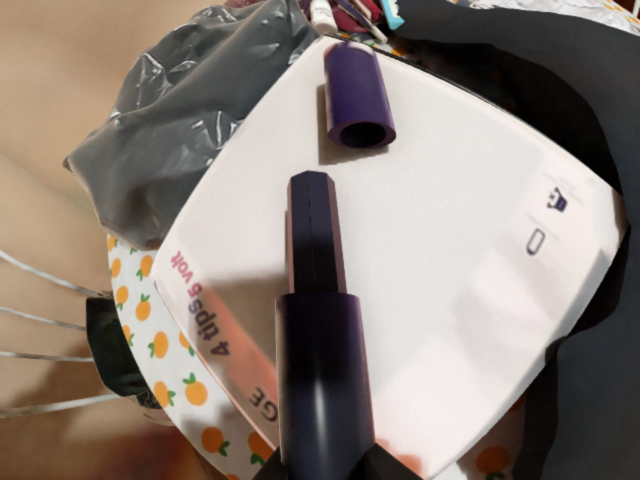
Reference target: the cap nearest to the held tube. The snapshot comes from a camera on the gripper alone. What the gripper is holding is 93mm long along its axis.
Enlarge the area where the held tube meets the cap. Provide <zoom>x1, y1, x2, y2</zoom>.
<zoom>140, 30, 500, 390</zoom>
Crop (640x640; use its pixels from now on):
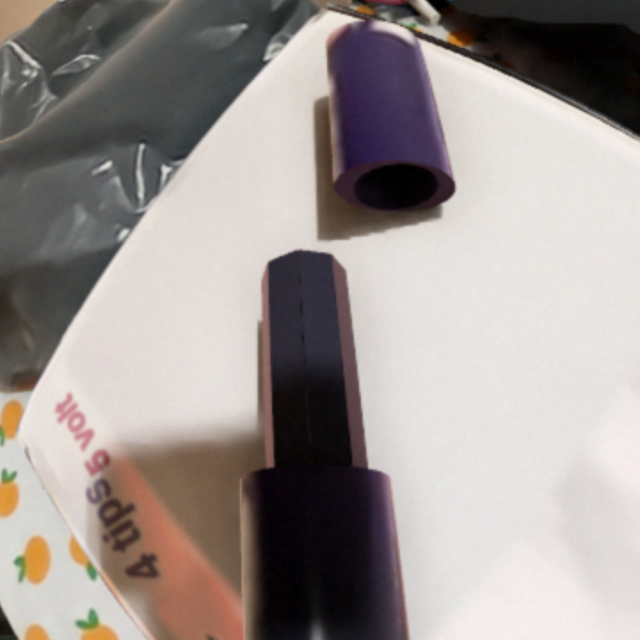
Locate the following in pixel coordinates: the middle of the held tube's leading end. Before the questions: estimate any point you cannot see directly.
(303, 275)
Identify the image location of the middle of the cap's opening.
(396, 187)
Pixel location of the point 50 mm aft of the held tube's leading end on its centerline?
(325, 602)
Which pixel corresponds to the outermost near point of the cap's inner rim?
(397, 162)
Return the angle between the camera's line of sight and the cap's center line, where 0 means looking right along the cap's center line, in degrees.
57°
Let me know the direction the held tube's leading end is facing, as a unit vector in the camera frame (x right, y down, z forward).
[-0.07, -0.90, 0.43]
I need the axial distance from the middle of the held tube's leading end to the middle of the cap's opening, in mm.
14.2 mm
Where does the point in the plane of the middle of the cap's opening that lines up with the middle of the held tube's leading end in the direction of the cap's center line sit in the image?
(300, 201)
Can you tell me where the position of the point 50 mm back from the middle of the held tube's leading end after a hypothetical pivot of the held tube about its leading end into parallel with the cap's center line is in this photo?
(317, 596)
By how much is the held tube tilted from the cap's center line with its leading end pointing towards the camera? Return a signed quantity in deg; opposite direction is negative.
-12
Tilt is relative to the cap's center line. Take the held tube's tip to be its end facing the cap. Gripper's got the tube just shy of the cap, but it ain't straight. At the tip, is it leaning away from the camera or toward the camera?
Away
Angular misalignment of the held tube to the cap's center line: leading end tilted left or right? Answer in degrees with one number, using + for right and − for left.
-2
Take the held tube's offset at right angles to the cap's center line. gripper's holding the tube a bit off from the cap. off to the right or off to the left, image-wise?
to the left
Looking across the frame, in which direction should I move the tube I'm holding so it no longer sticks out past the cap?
To the right.
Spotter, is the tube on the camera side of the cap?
No
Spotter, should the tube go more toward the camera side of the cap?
Yes
